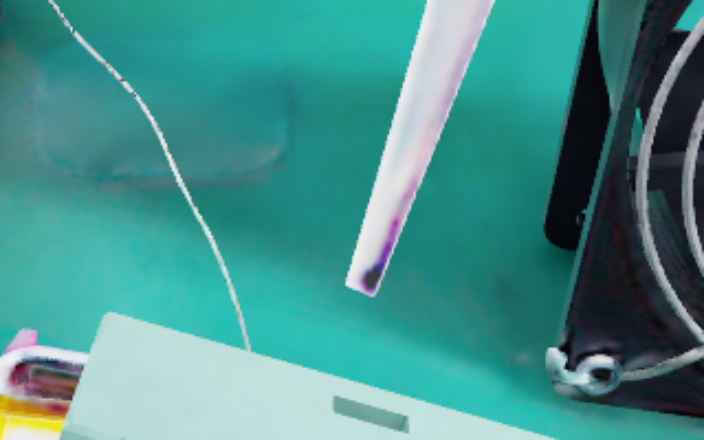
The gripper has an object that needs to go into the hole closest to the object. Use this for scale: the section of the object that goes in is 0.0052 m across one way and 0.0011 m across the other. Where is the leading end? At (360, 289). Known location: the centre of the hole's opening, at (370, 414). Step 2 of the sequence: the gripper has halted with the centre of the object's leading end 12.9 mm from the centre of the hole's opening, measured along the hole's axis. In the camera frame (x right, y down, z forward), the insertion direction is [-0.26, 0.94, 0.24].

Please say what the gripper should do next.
Turn the object 16° counterclockwise, as seen from its back end. Shift the object 4.3 mm right and 3.7 mm away from the camera. Then push it straight in.
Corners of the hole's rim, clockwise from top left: (332, 394), (408, 416), (410, 434), (332, 412)
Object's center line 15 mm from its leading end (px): (412, 136)
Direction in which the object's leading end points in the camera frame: [-0.27, 0.93, 0.26]
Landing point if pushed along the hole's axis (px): (320, 416)
